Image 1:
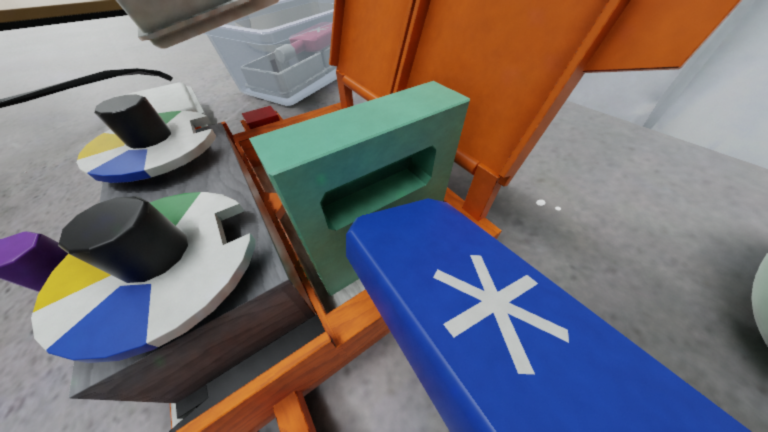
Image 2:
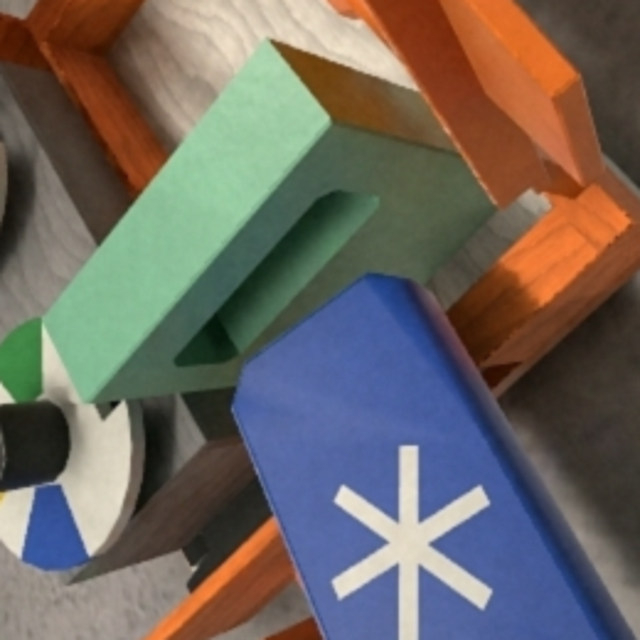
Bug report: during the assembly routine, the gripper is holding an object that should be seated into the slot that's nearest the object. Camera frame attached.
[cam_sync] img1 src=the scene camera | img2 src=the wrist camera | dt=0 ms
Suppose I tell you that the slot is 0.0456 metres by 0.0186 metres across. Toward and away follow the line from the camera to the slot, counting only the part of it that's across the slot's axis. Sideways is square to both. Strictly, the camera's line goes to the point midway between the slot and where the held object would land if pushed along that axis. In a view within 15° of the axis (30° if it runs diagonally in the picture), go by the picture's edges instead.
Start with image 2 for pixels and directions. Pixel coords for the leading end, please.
(317, 323)
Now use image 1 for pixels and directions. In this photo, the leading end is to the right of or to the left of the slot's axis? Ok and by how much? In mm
5.4 mm left
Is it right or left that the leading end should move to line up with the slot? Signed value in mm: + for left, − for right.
-5.4
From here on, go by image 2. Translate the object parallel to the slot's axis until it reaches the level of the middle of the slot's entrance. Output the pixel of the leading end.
(295, 291)
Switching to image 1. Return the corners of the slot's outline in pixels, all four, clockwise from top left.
(317, 195), (437, 143), (430, 182), (330, 233)
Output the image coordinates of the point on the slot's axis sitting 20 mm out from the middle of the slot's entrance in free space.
(421, 225)
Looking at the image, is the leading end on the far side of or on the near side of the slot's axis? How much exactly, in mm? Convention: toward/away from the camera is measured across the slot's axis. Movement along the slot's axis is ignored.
6.1 mm to the far side
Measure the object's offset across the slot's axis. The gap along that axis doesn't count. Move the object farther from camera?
No
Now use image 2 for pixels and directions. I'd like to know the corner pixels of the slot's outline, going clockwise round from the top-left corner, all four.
(326, 188), (386, 198), (233, 362), (165, 368)
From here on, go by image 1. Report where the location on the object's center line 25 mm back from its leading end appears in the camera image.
(438, 267)
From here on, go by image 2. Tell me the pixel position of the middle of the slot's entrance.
(275, 283)
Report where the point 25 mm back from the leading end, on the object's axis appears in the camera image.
(378, 446)
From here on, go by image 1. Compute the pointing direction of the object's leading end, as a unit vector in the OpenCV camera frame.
[-0.50, -0.55, 0.67]
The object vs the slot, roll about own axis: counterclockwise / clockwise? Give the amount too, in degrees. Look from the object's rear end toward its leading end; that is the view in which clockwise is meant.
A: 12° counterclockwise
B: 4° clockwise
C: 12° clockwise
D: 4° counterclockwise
C
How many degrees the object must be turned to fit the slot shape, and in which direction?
12° counterclockwise
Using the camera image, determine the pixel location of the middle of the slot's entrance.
(384, 188)
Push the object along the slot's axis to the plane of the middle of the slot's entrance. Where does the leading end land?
(380, 205)
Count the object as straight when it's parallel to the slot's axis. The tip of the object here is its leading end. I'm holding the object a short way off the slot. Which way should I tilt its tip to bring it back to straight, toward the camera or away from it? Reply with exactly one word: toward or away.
toward
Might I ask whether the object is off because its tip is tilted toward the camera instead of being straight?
No
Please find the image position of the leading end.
(392, 218)
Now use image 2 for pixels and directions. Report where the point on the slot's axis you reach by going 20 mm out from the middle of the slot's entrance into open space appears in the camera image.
(337, 375)
